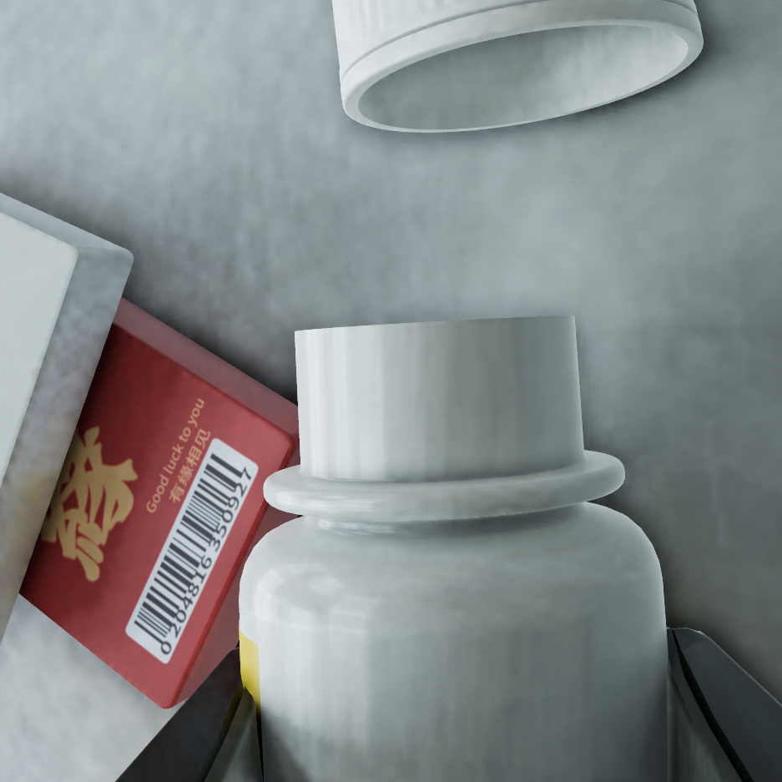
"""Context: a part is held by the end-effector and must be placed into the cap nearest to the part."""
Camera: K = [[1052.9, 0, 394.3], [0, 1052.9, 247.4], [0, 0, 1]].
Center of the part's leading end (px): [434, 324]
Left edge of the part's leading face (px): [297, 331]
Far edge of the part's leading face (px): [441, 325]
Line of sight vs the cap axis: 75°
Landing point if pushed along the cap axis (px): [401, 103]
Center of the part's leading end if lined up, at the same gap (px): [556, 306]
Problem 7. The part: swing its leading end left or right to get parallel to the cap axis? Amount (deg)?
5° left
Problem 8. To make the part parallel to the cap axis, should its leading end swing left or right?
Left
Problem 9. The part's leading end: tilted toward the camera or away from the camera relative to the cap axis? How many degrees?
2° toward
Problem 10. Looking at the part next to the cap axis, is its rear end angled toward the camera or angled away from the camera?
Away
